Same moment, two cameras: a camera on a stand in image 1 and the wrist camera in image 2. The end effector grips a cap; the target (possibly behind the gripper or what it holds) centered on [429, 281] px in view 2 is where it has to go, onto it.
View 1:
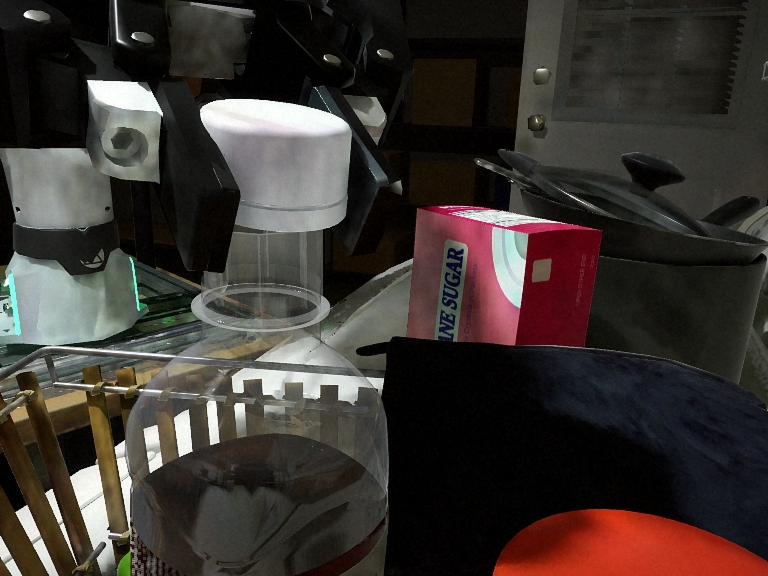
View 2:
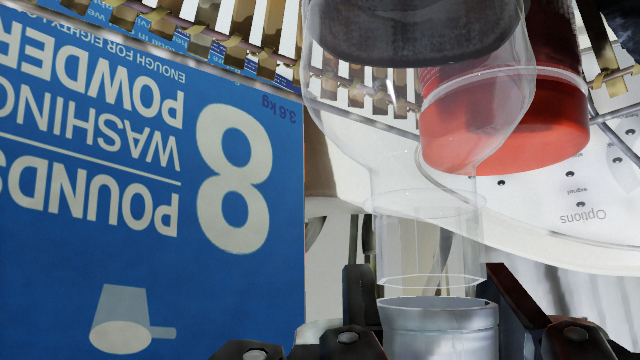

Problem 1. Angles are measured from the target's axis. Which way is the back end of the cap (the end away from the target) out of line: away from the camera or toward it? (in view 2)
Away from the camera
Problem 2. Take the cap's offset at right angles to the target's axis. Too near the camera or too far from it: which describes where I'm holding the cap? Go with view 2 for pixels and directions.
Too far from it.
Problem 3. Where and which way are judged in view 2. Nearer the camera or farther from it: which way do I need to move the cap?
Nearer the camera.
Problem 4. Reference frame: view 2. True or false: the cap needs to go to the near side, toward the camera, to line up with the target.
True
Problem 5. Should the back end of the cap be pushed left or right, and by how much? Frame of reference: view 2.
Right, 1.8°
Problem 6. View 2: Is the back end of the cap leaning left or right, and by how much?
Left, 1.8°
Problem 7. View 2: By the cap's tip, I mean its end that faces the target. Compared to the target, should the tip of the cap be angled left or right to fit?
Left.
